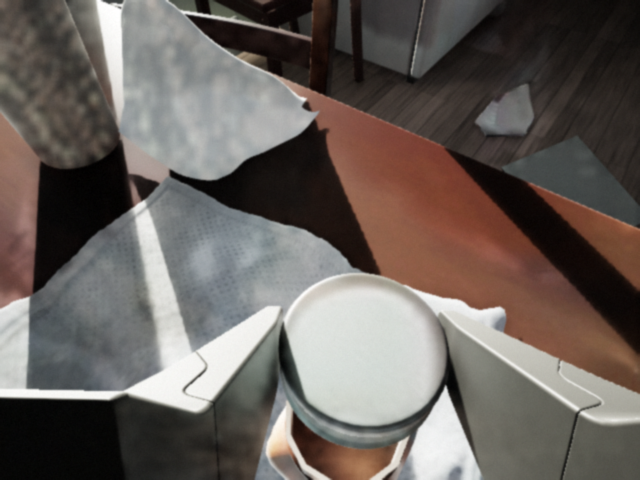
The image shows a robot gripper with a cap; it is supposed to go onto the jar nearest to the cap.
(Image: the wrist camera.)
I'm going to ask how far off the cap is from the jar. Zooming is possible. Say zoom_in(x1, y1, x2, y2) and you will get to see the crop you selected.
zoom_in(190, 210, 460, 480)
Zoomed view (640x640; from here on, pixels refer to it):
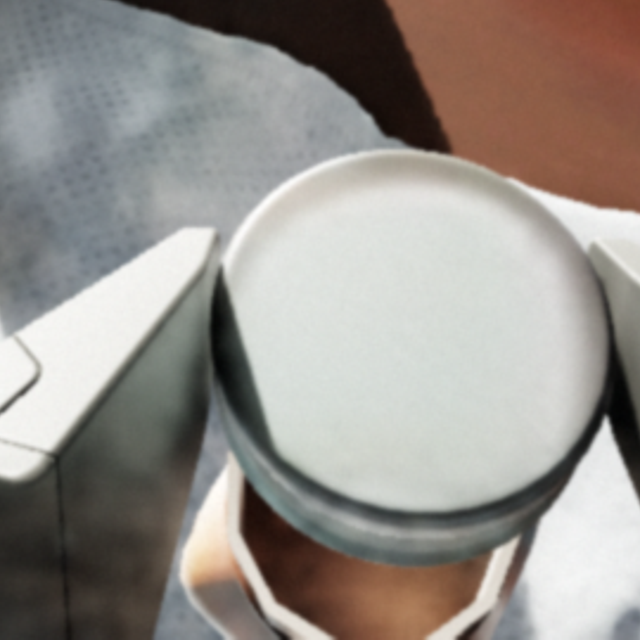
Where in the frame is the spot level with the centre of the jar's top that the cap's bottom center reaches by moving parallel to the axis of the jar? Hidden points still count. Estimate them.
(391, 409)
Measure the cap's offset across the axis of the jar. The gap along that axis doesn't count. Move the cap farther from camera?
No
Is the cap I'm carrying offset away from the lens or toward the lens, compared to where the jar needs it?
It's offset away from the lens.
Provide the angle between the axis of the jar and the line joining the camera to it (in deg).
14°
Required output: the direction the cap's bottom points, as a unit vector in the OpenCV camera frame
[-0.02, 0.65, 0.76]
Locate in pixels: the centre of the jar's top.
(372, 488)
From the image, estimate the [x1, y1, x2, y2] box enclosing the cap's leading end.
[212, 204, 590, 568]
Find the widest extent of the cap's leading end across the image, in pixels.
386 px
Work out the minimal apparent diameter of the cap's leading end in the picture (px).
354 px
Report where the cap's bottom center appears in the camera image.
(400, 362)
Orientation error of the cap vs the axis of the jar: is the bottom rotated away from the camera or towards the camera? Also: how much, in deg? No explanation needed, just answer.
Towards, 4°
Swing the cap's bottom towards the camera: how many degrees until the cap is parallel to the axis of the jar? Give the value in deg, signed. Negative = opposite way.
-4
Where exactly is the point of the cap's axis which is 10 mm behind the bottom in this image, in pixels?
(409, 322)
